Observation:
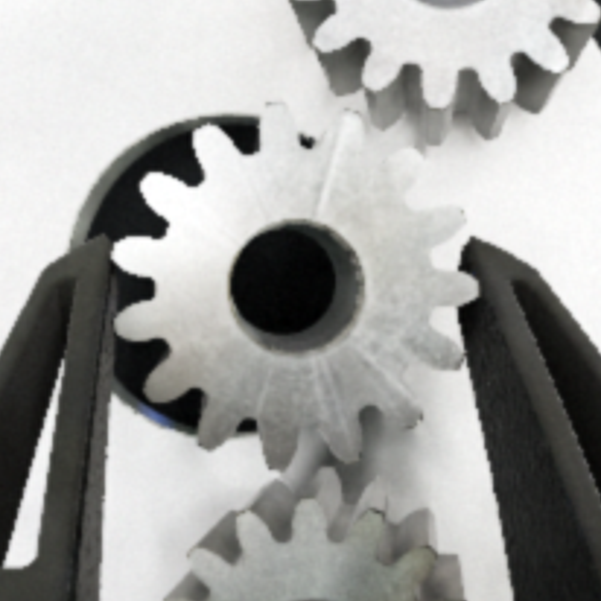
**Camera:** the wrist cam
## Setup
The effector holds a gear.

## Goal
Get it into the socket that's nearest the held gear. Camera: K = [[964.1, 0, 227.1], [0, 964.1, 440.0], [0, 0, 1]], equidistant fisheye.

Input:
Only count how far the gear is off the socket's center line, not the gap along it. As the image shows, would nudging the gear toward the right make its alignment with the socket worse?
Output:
Yes
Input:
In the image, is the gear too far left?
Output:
No
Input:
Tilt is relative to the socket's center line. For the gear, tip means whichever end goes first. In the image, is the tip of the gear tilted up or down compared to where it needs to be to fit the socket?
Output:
up
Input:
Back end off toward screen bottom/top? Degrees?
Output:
Toward screen bottom, 4°
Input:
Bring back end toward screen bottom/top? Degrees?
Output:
Toward screen top, 4°
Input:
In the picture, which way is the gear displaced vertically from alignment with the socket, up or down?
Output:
Down
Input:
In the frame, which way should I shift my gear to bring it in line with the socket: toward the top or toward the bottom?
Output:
top
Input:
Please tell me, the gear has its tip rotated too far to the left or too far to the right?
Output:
Too far to the left.
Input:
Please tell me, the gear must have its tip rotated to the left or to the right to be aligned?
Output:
To the right.
